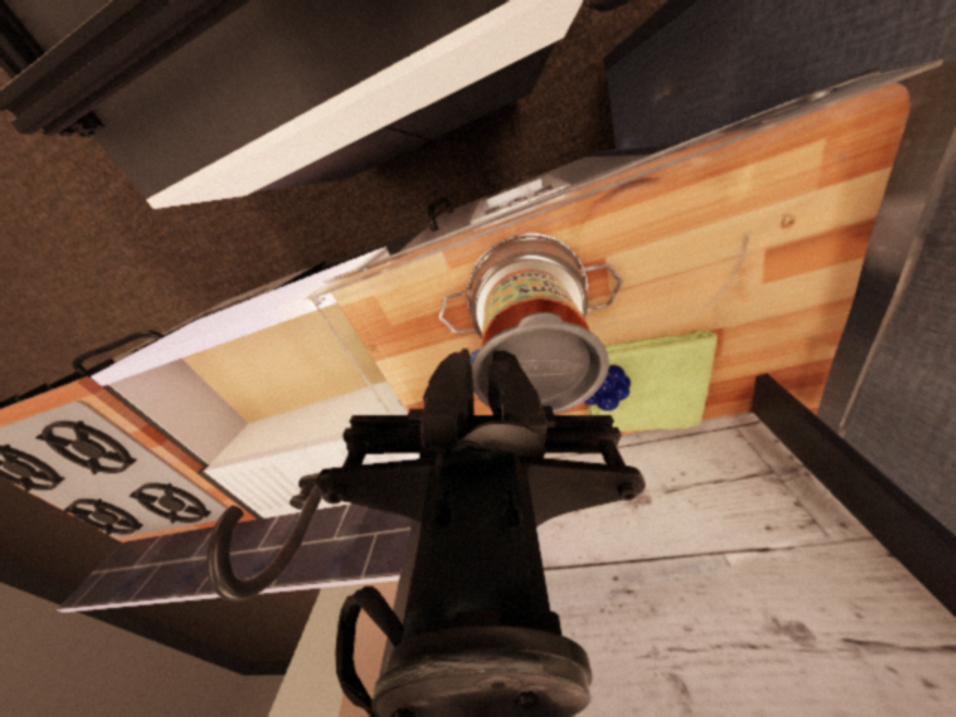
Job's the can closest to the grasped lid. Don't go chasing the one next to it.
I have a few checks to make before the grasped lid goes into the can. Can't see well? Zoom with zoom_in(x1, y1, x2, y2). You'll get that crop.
zoom_in(420, 220, 680, 480)
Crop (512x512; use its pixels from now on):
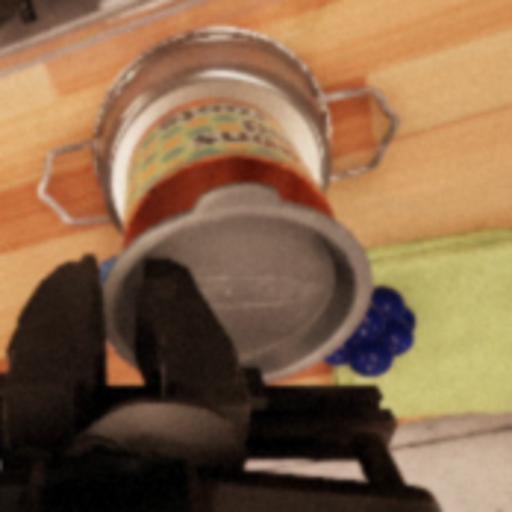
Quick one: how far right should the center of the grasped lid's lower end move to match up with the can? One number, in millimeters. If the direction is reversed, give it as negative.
1
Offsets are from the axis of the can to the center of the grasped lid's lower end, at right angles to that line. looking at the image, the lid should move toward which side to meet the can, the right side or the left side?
the right side
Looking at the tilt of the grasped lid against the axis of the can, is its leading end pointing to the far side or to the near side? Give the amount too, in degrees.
11.0 degrees to the near side
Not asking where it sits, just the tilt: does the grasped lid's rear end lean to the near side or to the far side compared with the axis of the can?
far side
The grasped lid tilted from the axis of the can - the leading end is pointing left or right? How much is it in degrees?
1.0 degrees left
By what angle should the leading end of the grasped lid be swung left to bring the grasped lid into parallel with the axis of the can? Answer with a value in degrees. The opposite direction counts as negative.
-1.0
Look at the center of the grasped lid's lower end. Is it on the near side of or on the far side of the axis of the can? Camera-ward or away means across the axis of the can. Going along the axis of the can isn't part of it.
near side
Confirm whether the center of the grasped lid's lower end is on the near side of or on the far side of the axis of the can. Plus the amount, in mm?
7 mm to the near side
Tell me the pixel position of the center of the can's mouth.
(227, 254)
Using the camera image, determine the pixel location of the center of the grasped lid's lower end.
(228, 291)
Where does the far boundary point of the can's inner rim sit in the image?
(241, 333)
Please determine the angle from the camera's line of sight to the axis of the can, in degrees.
32.0
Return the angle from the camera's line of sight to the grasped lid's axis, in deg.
46.5
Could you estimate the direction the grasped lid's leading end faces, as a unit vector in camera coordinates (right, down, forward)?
[-0.01, -0.69, 0.72]
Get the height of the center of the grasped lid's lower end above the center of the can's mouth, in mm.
28
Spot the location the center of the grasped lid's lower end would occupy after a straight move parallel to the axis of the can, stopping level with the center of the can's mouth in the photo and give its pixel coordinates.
(219, 235)
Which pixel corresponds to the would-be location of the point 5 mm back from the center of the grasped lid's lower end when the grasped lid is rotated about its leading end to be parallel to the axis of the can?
(230, 303)
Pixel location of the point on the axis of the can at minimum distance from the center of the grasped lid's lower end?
(238, 311)
